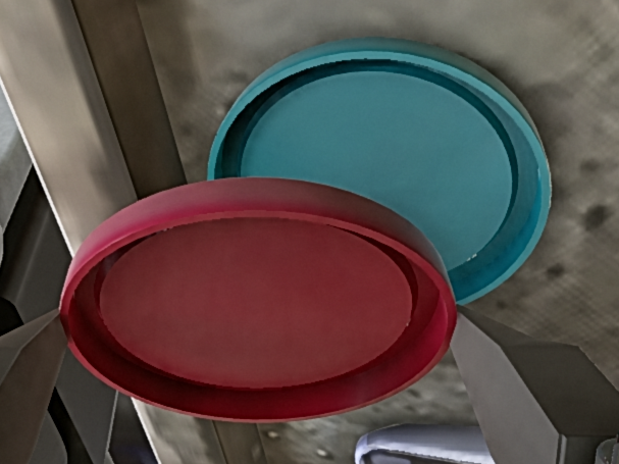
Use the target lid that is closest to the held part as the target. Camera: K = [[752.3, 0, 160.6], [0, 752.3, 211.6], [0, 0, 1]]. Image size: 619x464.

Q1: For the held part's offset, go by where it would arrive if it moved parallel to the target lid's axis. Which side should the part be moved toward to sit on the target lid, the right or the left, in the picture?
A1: right

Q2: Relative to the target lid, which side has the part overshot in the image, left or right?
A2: Left

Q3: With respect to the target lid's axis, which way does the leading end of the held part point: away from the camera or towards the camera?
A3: towards

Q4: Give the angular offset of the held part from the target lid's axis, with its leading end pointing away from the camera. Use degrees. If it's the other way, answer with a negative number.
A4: -9.8

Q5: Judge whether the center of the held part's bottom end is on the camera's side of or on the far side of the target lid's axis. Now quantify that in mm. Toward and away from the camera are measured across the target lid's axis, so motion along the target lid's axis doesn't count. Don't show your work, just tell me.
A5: far side, 3.4 mm

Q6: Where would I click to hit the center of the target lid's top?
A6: [366, 201]

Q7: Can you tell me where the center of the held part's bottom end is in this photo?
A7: [252, 301]

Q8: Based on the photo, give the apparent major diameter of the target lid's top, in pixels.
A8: 345 px

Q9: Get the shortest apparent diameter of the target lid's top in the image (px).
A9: 269 px

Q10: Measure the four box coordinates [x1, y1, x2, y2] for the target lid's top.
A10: [207, 49, 552, 319]

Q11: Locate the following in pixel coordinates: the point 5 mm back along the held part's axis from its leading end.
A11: [252, 321]

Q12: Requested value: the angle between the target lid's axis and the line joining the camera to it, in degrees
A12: 37.1 degrees

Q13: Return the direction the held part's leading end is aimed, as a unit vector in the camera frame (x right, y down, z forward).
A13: [0.07, -0.76, 0.65]

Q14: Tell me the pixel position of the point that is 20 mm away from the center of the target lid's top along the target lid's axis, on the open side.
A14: [359, 254]

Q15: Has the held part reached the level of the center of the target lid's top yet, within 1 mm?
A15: no

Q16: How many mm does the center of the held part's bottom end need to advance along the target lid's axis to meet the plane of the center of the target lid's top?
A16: 38.9 mm

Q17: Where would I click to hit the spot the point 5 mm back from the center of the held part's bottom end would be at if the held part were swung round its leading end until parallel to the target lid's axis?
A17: [247, 317]

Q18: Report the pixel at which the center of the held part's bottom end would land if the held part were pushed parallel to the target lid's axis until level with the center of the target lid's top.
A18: [282, 195]

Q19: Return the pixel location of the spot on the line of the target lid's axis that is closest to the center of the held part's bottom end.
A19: [350, 313]
